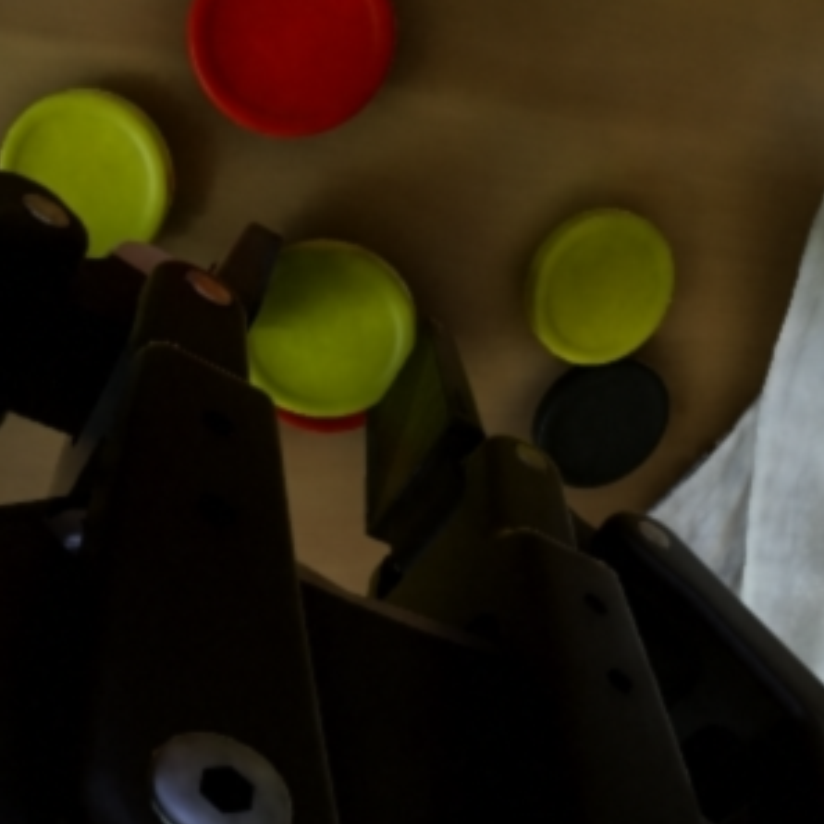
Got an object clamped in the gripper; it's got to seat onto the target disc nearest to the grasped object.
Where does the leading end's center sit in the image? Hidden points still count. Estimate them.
[325, 325]
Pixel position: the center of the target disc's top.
[333, 360]
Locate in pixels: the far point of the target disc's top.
[350, 433]
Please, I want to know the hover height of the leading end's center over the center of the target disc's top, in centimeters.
0.25 cm
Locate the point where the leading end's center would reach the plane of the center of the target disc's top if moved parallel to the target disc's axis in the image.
[323, 320]
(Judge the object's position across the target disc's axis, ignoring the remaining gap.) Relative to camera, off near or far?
Near
